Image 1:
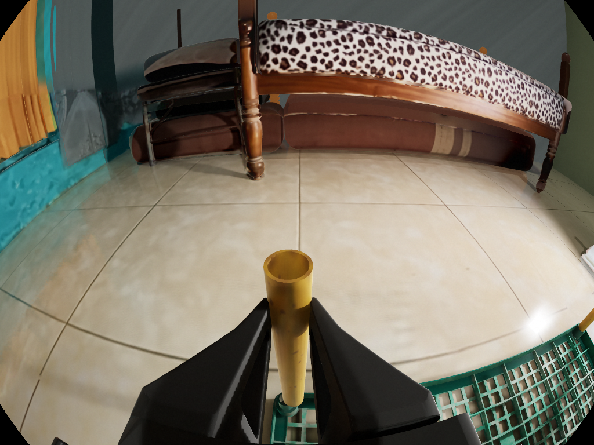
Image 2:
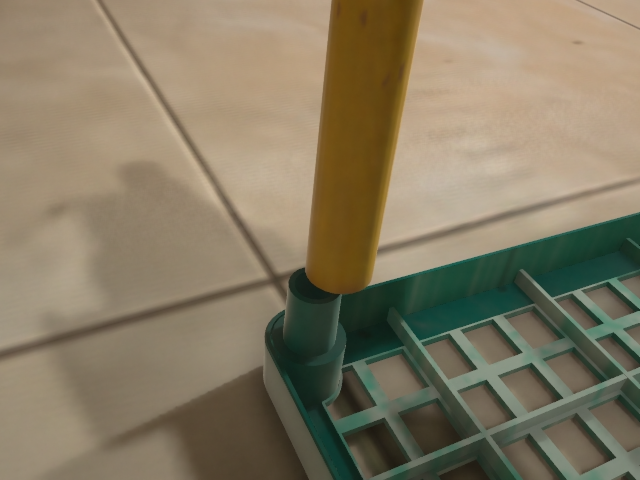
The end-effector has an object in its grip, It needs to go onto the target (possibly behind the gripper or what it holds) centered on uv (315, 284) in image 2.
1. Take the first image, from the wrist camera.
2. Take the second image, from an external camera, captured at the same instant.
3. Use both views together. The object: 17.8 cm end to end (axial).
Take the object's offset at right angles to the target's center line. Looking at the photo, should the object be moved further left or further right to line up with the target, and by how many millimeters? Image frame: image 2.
Further left, 6.1 mm
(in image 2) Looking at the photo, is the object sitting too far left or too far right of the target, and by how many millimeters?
Too far right, 6.1 mm
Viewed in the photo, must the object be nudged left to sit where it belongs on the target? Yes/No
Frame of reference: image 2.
Yes
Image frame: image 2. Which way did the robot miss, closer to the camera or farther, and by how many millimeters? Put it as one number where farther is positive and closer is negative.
+4.4 mm
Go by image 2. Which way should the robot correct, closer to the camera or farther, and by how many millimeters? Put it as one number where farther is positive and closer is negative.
-4.4 mm
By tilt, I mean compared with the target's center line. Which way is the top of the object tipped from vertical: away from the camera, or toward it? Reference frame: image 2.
away
